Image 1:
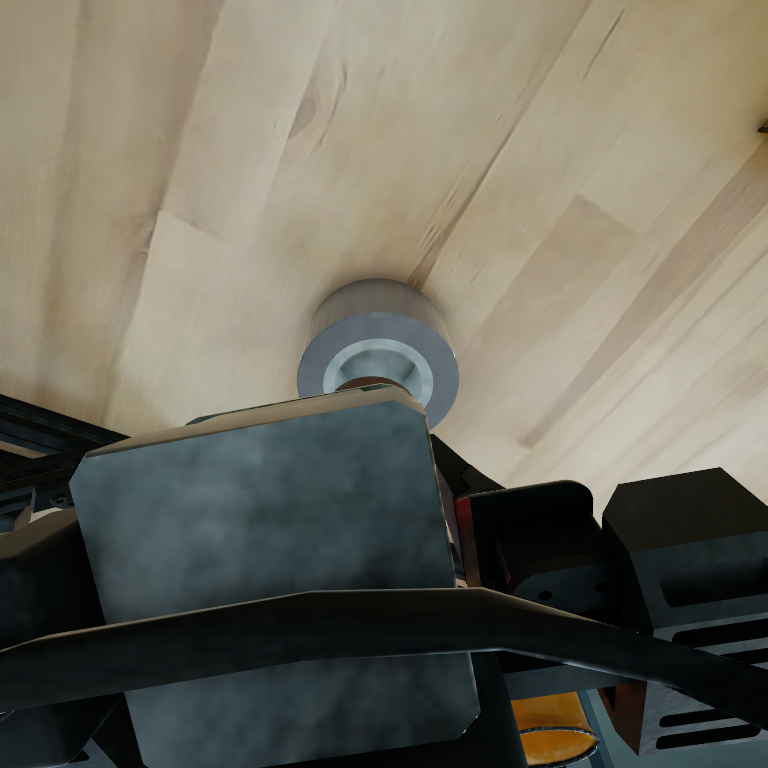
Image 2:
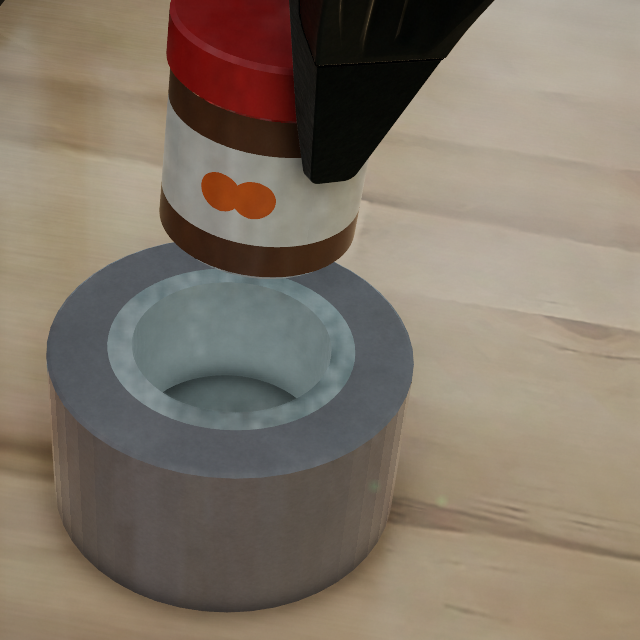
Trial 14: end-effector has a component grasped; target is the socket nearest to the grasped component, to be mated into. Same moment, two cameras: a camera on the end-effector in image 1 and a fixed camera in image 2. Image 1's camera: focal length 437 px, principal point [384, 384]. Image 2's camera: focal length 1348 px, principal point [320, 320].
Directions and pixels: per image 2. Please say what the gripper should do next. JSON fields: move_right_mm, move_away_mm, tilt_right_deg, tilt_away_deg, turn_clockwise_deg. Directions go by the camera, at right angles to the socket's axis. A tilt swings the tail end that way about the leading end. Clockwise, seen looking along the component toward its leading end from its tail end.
{"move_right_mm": -4.1, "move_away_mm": -5.6, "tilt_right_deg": -3, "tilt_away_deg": 0, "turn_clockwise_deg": 0}
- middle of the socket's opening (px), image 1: [378, 387]
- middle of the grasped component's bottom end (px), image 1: [371, 414]
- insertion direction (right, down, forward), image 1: [-0.03, -0.56, 0.83]
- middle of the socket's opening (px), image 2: [232, 343]
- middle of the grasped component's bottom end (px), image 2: [256, 224]
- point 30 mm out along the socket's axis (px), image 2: [237, 241]
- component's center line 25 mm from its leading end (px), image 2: [269, 128]
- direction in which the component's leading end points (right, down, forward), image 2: [-0.14, 0.77, 0.63]
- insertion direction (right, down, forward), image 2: [-0.08, 0.77, 0.63]
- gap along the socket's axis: 31.0 mm
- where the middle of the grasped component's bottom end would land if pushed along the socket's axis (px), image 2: [250, 329]
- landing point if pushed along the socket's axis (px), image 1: [370, 378]

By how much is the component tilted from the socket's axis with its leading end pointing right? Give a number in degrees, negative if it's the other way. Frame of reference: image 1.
-1

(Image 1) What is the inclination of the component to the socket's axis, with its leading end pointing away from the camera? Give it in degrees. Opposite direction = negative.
3

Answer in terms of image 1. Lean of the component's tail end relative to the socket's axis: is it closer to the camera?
yes
